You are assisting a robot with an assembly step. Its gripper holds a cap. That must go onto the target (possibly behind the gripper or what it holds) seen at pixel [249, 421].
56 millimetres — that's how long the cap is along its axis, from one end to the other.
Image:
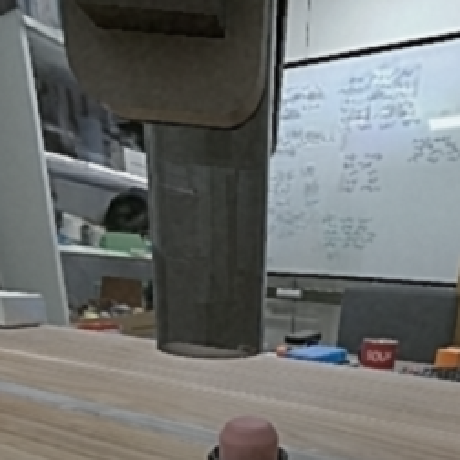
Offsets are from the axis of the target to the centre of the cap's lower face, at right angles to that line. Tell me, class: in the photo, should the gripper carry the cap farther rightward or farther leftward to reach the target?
It should carry it farther rightward.

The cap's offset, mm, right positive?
-7 mm

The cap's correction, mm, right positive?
7 mm
